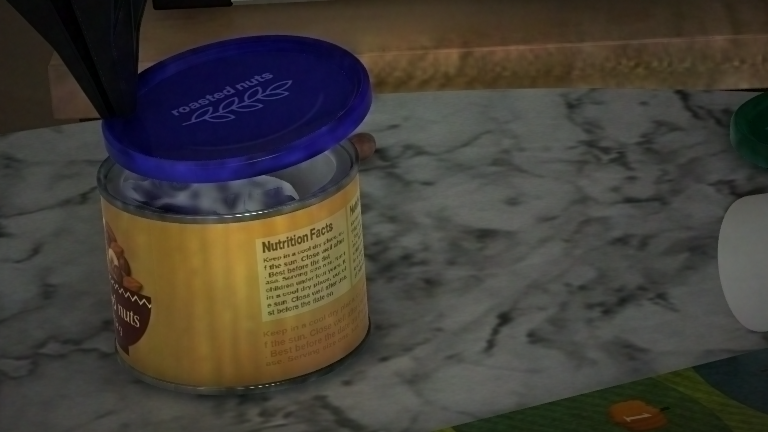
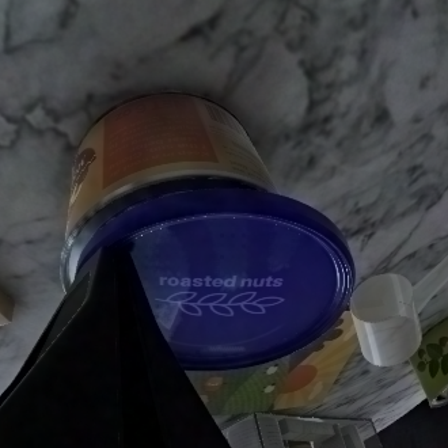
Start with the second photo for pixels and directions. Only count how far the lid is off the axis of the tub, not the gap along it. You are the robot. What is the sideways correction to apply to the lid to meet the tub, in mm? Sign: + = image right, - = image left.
-9 mm
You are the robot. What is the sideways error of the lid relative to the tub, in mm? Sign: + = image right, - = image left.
+9 mm
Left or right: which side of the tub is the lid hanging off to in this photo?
right
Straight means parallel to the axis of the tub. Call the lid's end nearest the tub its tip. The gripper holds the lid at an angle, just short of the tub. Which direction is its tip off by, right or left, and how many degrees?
Right, 9 degrees
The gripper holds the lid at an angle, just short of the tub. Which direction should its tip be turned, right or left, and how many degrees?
Left, 9 degrees
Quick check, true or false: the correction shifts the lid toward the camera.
False
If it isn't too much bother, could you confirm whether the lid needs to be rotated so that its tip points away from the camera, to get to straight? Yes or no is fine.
Yes
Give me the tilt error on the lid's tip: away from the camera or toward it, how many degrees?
Toward the camera, 2°
